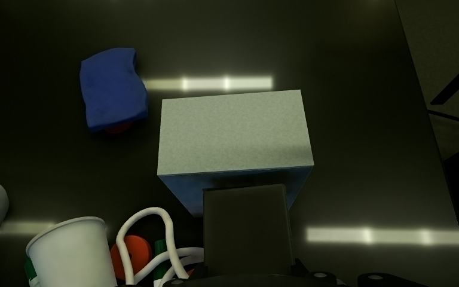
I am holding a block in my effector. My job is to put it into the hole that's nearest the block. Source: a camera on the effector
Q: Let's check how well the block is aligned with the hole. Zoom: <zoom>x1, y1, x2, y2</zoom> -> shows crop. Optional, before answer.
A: <zoom>120, 117, 290, 287</zoom>
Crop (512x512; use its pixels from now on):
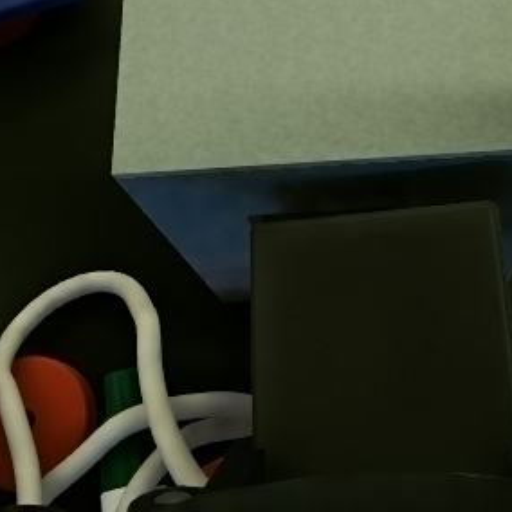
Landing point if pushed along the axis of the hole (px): x=376, y=188
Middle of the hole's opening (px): x=362, y=226
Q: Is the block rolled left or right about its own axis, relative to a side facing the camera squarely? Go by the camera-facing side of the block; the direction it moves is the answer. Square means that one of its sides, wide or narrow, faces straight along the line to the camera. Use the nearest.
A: Left
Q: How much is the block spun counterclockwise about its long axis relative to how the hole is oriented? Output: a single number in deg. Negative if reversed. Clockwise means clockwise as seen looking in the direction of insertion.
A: 8.0
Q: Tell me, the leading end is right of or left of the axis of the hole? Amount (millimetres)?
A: 3.7 mm right
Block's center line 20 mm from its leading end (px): x=386, y=329
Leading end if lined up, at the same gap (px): x=364, y=260
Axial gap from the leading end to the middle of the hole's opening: 7.9 mm
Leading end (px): x=379, y=226
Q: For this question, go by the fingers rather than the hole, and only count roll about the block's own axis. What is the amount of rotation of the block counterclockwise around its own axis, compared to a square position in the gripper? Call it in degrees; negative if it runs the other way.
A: 7.3
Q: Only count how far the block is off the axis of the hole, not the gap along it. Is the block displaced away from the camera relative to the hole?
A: No
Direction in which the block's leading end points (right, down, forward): [-0.05, -0.91, 0.40]
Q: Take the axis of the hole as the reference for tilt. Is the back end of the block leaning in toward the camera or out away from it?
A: away
